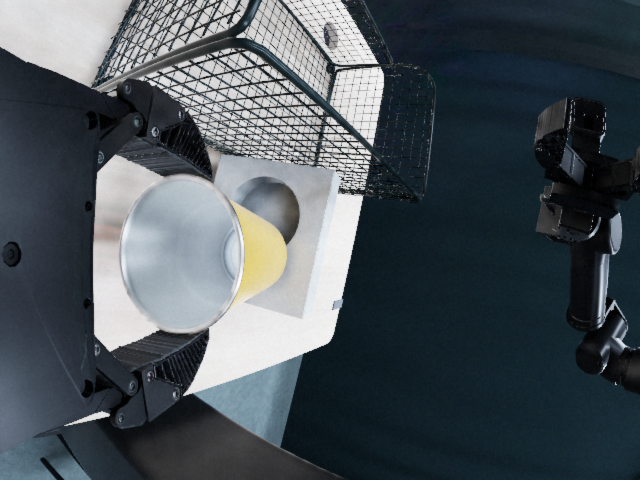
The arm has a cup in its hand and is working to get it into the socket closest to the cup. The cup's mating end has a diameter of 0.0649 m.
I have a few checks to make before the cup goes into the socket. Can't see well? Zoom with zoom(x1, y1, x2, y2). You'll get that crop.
zoom(70, 60, 360, 350)
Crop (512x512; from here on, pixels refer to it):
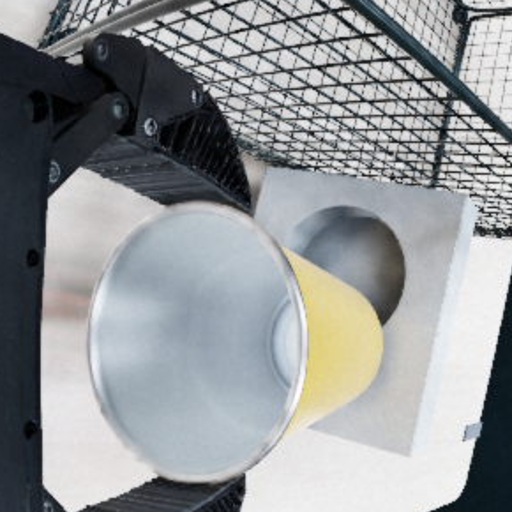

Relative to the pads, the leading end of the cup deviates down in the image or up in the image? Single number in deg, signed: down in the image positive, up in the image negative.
0

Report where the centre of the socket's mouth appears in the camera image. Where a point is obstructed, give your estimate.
(337, 274)

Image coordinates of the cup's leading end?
(324, 343)

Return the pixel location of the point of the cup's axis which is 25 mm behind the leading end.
(301, 343)

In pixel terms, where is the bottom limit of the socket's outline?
(326, 344)

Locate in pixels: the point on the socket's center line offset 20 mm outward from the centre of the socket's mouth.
(320, 269)

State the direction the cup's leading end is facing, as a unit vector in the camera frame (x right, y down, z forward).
[0.20, 0.05, 0.98]

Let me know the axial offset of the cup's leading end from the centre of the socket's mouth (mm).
2.7

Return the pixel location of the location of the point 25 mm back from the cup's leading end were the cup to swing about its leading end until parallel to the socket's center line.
(301, 343)

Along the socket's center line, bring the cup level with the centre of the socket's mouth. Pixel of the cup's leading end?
(326, 343)

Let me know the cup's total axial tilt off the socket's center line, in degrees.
0
